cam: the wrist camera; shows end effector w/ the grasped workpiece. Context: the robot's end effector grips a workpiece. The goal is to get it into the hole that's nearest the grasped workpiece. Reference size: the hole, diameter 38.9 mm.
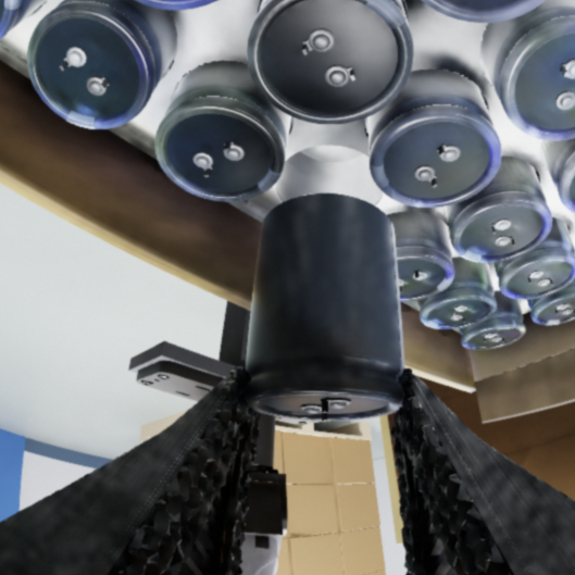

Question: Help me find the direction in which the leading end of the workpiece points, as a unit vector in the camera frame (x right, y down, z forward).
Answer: [-0.03, -0.83, 0.56]

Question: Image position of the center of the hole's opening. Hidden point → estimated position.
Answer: [330, 186]

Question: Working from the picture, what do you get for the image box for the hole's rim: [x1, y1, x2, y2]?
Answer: [276, 146, 383, 220]

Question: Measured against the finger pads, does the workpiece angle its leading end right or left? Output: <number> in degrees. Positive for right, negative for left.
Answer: -1

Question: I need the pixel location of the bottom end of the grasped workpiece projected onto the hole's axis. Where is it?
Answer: [327, 259]

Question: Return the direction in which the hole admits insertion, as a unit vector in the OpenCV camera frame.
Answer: [-0.02, -0.81, 0.59]

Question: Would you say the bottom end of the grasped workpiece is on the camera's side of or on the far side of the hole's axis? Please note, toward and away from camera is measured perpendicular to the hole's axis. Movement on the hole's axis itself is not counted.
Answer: Camera's side

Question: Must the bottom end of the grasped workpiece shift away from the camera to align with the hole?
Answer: Yes

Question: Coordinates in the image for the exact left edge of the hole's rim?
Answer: [275, 185]

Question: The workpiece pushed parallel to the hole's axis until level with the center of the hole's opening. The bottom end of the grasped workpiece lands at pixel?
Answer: [330, 158]

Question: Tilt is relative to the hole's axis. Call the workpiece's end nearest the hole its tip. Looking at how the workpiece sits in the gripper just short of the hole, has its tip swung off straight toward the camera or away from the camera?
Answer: Its tip has swung 2° toward the camera.

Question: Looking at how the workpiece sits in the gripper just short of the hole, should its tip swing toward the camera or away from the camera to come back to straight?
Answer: Its tip should swing 2° away from the camera.

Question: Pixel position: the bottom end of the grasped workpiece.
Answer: [327, 233]

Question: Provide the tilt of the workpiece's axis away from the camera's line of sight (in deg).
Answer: 55°

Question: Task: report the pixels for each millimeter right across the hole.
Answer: 2.8

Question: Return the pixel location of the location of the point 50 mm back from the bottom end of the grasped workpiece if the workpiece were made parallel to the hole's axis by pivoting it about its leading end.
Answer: [323, 408]
